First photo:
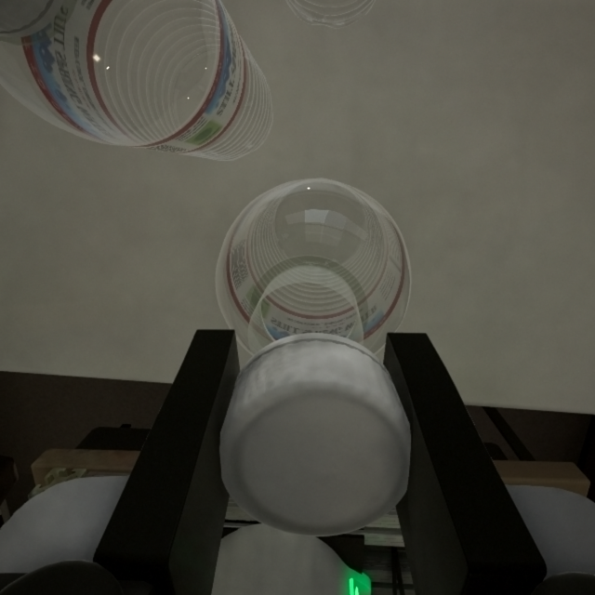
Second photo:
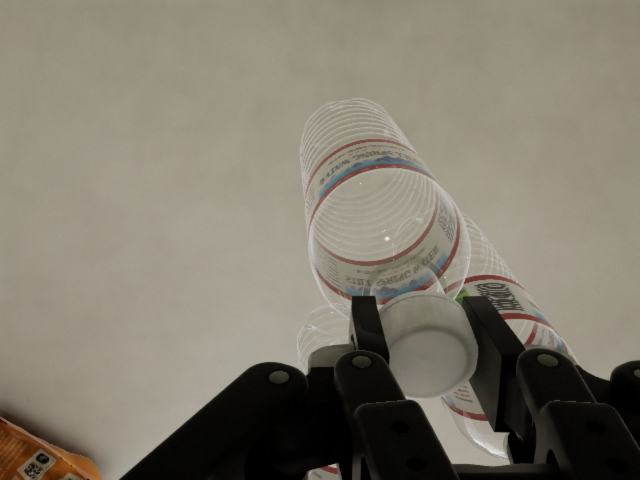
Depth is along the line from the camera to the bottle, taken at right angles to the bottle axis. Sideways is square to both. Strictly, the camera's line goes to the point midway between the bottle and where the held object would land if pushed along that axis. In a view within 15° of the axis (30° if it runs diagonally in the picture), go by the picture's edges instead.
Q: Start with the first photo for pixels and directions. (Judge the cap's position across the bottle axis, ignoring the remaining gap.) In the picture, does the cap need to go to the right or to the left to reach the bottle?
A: It needs to go to the left.

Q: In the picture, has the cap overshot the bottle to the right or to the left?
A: It has overshot to the right.

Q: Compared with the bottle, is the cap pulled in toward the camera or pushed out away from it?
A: Pushed out

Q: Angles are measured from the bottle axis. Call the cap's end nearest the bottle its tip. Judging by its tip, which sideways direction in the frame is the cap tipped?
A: Left
